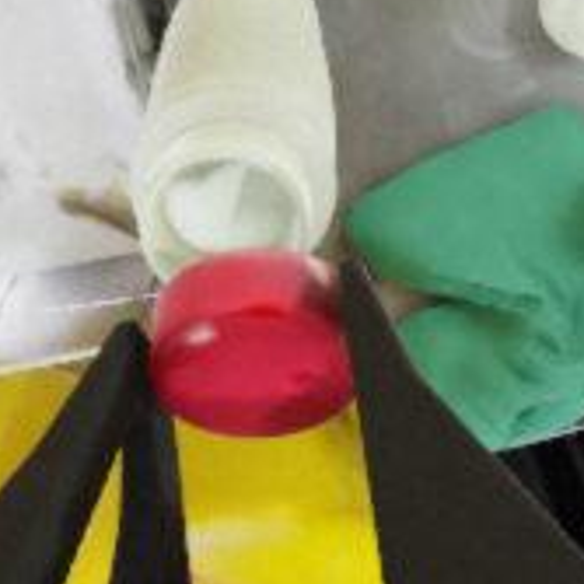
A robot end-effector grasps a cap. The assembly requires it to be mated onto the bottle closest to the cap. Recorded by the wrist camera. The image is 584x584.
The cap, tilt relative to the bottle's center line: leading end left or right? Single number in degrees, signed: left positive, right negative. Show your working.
Leading end at (257, 323)
10 mm back along its center line: (258, 366)
If it were straight, that would be at (254, 354)
The difference has a component of 5.9 px right
At about 5.8 px/mm, that's 5.9 / 5.8 = 1.0 mm
Its tail end leans asin(1.0 / 10) = 6° that way, so its leading end points left
So: 6
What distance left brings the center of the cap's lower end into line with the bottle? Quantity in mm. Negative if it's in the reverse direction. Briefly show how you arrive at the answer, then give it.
Leading end at (257, 323), bottle at (222, 231)
Gap along the axis ≈ 9.2 mm
Pushed straight on, it lands at (259, 298)
Its miss has a component of 45.0 px right
Scale that way ≈ 5.26 px/mm
Offset = 45.0 / 5.26 = 8.6 mm
So: 8.6
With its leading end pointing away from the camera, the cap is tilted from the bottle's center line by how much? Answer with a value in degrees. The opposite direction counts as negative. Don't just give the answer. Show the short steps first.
If it were straight, the cap would be seen about 32° from end-on
It's seen about 48° from end-on
Its tail end leans 48 - 32 = 16° away from the camera, so its leading end points towards the camera
So: -16
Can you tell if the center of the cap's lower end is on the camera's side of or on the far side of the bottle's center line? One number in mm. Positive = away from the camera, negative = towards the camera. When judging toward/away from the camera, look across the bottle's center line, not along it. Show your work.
Leading end at (257, 323), bottle at (222, 231)
Gap along the axis ≈ 9.2 mm
Pushed straight on, it lands at (259, 298)
Its miss has a component of 62.7 px away from the camera
Scale that way ≈ 4.65 px/mm
Offset = 62.7 / 4.65 = 13.5 mm
So: 13.5
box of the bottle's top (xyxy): [137, 147, 310, 306]
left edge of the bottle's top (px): (135, 219)
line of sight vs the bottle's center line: 25 degrees
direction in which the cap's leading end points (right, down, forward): [0.02, -0.59, 0.81]
